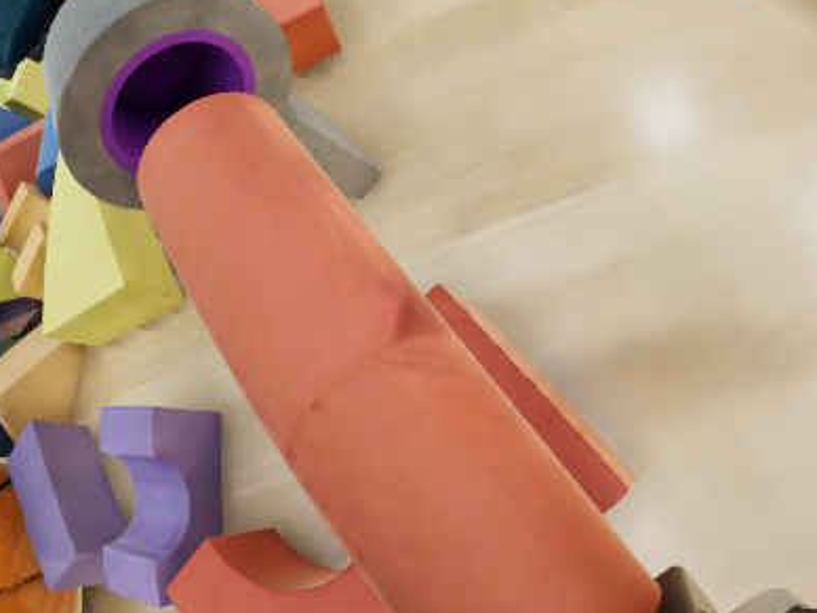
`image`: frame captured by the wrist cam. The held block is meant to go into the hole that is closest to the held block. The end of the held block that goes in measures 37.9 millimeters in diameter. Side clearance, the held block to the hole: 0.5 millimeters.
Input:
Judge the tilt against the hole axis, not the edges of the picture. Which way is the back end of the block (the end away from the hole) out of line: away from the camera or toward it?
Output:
Away from the camera

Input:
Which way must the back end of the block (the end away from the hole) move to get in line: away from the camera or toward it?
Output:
Toward it

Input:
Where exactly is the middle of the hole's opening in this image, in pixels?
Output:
(180, 107)

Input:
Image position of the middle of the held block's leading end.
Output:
(210, 160)

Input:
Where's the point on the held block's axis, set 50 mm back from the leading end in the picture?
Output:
(307, 310)

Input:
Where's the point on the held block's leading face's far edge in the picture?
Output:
(238, 203)

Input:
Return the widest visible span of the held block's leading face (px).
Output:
160 px

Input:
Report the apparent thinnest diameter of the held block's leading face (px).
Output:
111 px

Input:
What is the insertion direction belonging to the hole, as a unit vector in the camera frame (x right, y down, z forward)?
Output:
[-0.62, -0.74, 0.27]

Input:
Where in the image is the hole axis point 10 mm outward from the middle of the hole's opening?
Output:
(190, 125)

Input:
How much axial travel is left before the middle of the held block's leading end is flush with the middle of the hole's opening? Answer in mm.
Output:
27.6 mm

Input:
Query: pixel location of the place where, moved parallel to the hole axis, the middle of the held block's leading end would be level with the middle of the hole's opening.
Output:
(178, 108)

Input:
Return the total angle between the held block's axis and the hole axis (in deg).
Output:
3.5°
